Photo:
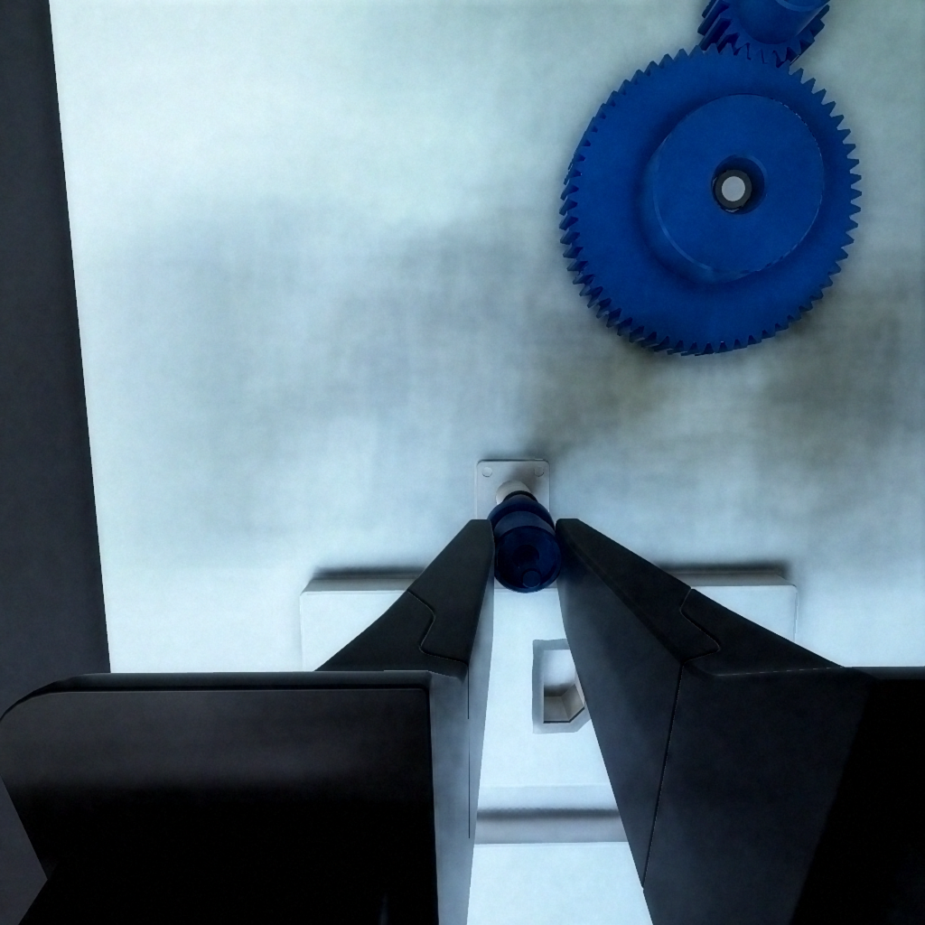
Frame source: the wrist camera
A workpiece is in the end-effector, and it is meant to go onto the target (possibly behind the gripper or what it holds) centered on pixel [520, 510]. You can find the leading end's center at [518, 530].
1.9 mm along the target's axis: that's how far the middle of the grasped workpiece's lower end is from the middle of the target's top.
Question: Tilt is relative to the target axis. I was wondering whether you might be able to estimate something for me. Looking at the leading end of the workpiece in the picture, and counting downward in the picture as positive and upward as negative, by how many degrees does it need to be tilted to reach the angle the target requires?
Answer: +8°
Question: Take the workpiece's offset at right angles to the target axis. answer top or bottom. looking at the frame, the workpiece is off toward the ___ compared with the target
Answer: bottom
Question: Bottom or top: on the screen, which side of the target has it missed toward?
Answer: bottom
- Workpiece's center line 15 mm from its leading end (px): [526, 560]
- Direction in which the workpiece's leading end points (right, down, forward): [0.00, -0.26, 0.97]
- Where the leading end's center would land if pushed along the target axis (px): [517, 527]
